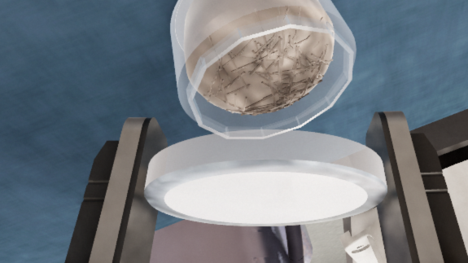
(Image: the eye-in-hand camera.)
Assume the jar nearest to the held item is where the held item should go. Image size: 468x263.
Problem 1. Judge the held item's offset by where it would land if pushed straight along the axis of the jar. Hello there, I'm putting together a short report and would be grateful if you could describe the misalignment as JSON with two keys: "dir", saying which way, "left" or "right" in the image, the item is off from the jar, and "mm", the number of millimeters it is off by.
{"dir": "left", "mm": 10.4}
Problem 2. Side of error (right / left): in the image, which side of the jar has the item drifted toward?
Left
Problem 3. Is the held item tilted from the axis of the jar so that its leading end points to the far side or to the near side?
near side
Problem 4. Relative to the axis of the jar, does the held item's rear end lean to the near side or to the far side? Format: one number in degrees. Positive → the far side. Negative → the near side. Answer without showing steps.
+7.6
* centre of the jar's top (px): (275, 89)
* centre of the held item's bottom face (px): (266, 174)
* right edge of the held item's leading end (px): (382, 168)
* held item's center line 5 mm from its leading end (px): (266, 194)
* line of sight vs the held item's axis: 73.3°
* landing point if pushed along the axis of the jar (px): (243, 98)
